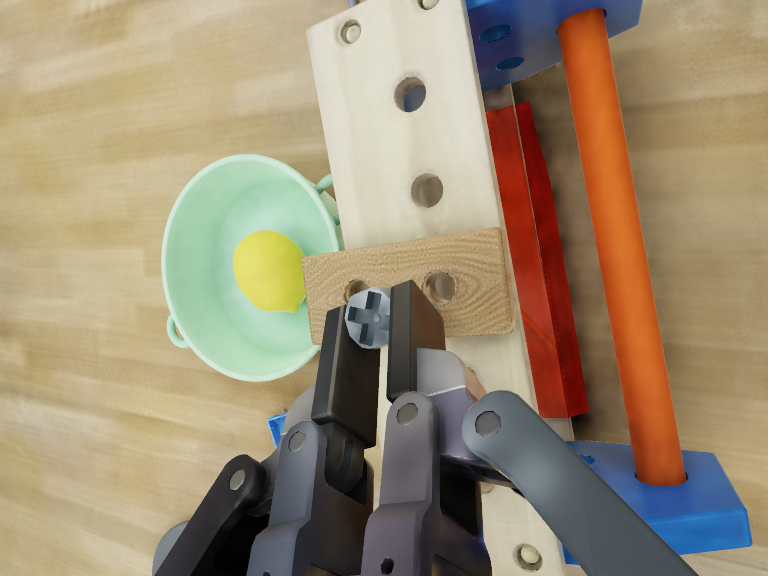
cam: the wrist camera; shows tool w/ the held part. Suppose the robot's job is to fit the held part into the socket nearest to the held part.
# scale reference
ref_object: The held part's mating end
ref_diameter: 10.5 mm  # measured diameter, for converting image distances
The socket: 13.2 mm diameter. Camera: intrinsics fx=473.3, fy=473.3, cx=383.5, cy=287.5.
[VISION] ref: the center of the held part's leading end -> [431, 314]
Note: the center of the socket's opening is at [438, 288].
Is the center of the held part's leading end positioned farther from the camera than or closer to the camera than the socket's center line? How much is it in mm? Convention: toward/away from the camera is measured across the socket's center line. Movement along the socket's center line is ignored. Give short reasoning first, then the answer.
Leading end at [431, 314], socket at [438, 288]
Gap along the axis ≈ 3.5 mm
Pushed straight in, it lands at [434, 313]
Its miss has a component of 11.9 px farther from the camera
Scale that way ≈ 2.4 px/mm
Offset = 11.9 / 2.4 = 5.0 mm
So: 5.0 mm farther
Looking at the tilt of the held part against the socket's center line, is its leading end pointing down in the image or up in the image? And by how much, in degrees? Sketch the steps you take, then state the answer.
Leading end at [431, 314]
50 mm back along its center line: [373, 318]
If it were straight, that would be at [376, 337]
The difference has a component of 18.6 px up in the image
At about 3.41 px/mm, that's 18.6 / 3.41 = 5.5 mm
Its rear end leans asin(5.5 / 50) = 6° that way, so its leading end points down in the image
So: 6 degrees down
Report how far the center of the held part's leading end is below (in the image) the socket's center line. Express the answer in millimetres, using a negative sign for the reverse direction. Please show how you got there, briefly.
Leading end at [431, 314], socket at [438, 288]
Gap along the axis ≈ 3.5 mm
Pushed straight in, it lands at [434, 313]
Its miss has a component of 23.2 px down in the image
Scale that way ≈ 2.54 px/mm
Offset = 23.2 / 2.54 = 9.1 mm
So: 9.1
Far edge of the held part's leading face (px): [421, 317]
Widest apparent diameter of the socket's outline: 34 px
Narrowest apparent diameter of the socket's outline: 32 px
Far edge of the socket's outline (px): [423, 293]
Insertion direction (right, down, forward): [0.42, -0.08, 0.91]
